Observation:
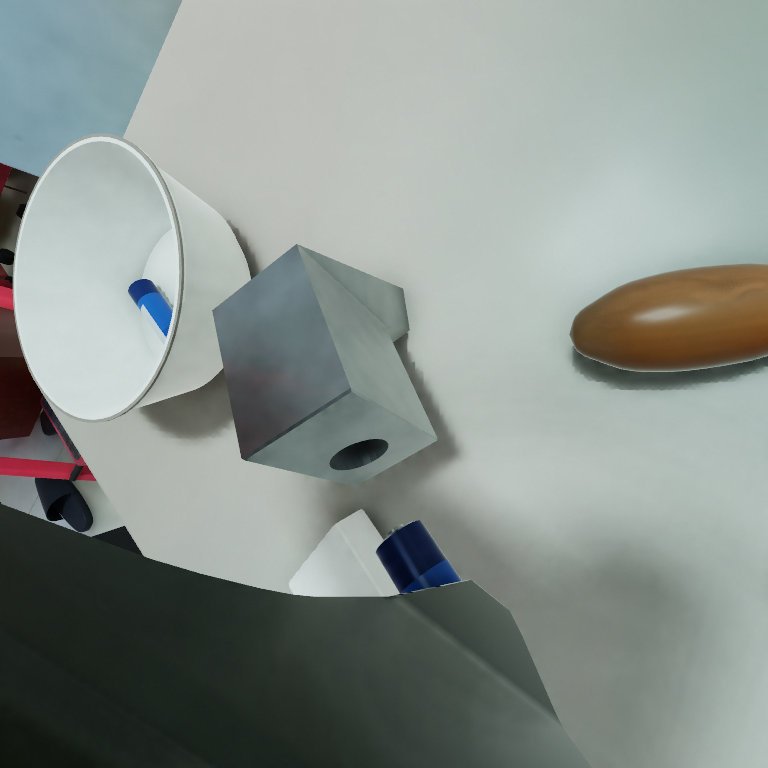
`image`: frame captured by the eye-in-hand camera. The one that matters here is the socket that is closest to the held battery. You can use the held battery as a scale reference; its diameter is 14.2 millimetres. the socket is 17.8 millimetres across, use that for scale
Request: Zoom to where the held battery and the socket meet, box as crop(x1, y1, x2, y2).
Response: crop(250, 370, 500, 620)
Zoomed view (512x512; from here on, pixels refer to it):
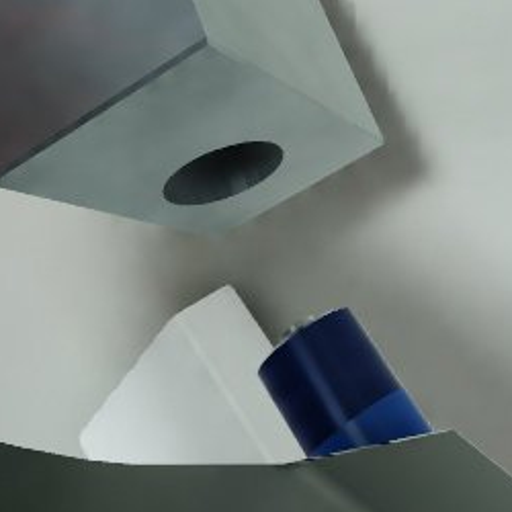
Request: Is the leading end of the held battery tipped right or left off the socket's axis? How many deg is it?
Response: 13° left
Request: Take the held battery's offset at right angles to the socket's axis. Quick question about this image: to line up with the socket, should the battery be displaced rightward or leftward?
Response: It should be displaced leftward.
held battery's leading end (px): (296, 328)
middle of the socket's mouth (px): (224, 174)
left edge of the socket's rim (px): (163, 197)
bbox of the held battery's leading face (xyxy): [256, 299, 334, 357]
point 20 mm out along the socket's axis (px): (272, 311)
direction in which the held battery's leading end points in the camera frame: [-0.54, -0.70, 0.47]
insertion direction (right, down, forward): [-0.34, -0.80, 0.50]
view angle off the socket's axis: 67°
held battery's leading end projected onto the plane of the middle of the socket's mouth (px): (237, 168)
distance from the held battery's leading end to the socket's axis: 2 mm
